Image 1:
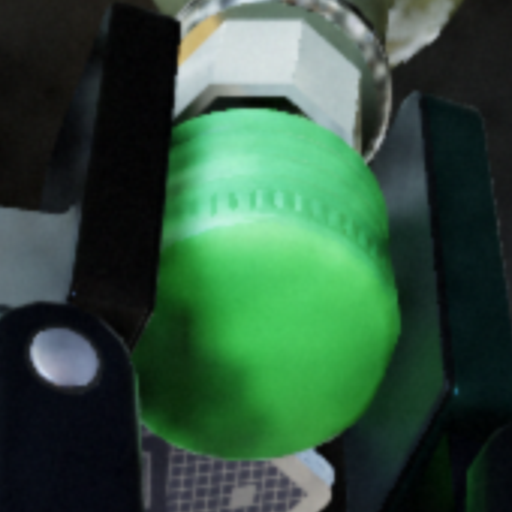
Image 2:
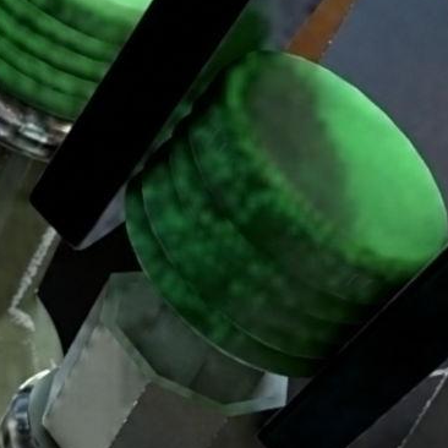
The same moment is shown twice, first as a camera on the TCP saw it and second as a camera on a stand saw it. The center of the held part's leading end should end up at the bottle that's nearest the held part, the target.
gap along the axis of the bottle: 8 mm
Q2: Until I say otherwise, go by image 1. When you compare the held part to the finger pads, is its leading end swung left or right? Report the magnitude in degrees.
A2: 0 degrees
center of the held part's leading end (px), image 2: (236,275)
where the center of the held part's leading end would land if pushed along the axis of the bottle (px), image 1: (254,173)
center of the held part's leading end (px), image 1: (245,219)
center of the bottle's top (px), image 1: (254,174)
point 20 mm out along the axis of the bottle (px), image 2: (296,180)
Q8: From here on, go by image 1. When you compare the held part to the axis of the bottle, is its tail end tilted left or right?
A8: right
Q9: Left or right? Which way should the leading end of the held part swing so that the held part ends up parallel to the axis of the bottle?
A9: right
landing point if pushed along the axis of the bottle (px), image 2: (198,338)
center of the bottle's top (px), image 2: (198,339)
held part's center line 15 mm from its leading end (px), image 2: (332,171)
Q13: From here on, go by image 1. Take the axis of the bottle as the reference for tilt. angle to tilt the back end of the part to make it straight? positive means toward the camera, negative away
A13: +4°
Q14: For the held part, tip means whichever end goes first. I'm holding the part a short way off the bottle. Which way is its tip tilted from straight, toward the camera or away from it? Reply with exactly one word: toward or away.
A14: toward
